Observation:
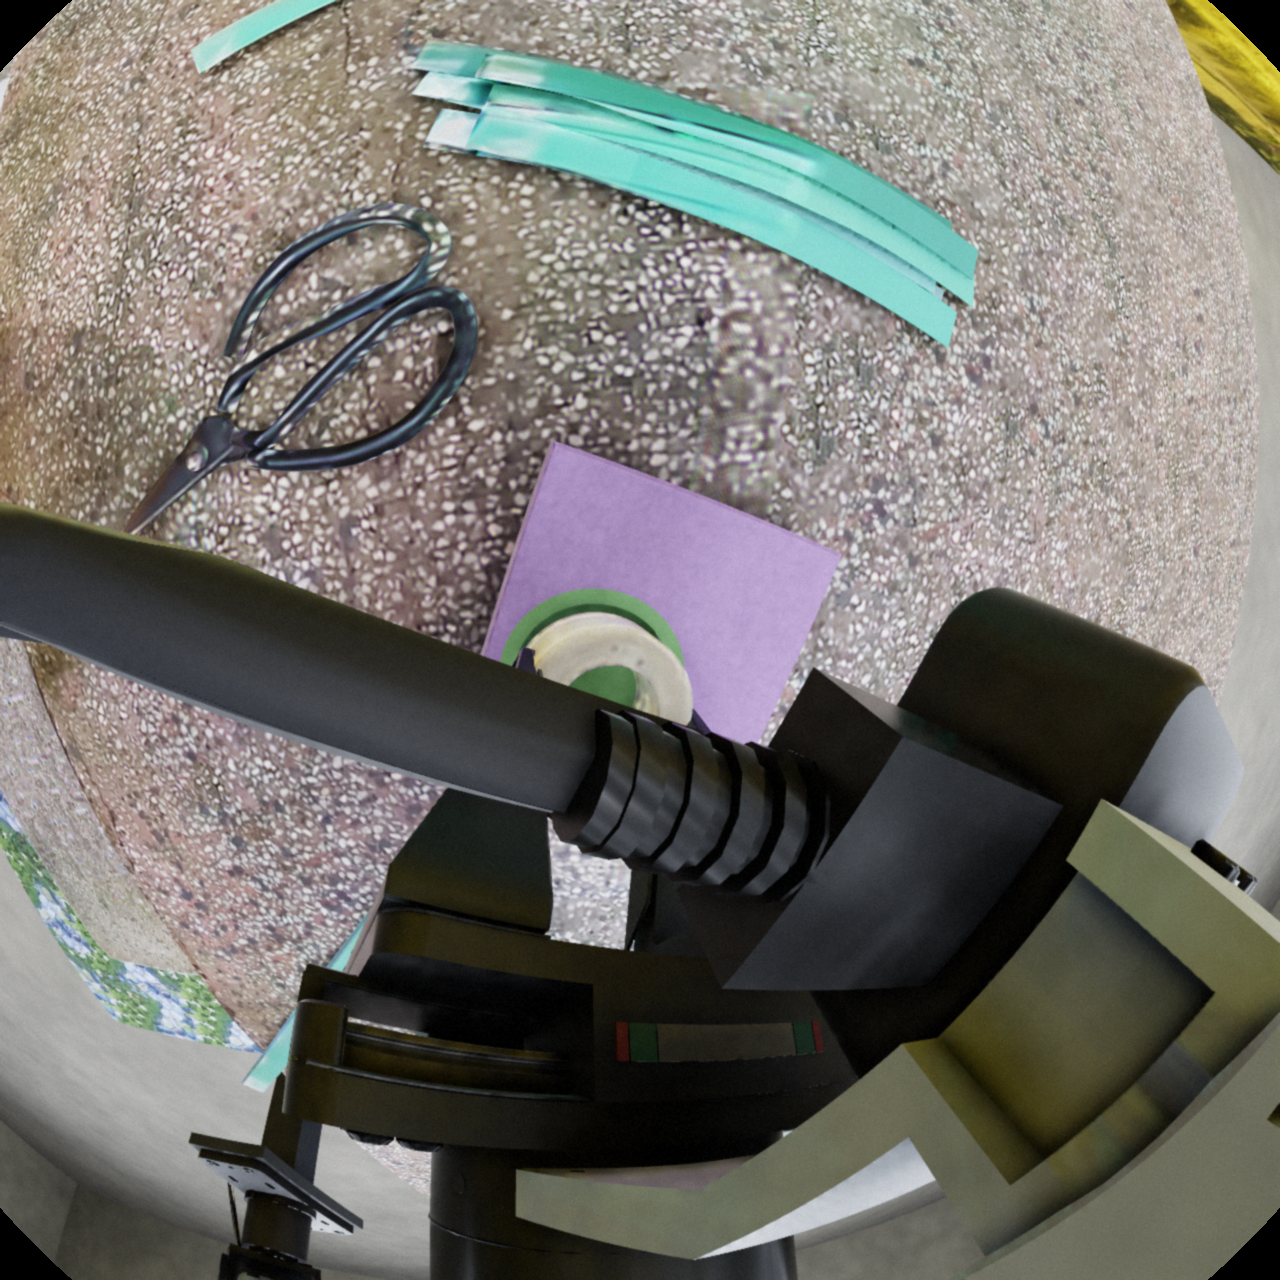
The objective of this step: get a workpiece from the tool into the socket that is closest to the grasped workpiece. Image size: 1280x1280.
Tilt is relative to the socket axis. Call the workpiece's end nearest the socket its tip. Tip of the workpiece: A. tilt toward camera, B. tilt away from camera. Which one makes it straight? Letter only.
A
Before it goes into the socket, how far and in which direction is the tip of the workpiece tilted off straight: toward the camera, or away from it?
2° away from the camera
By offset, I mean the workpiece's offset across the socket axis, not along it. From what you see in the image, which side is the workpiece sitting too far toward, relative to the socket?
The left
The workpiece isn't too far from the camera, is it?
No, it isn't.
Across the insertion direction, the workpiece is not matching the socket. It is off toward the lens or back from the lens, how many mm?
Toward the lens, 3 mm.
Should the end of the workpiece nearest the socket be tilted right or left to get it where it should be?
right
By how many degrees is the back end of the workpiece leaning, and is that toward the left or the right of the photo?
8°, toward the right.
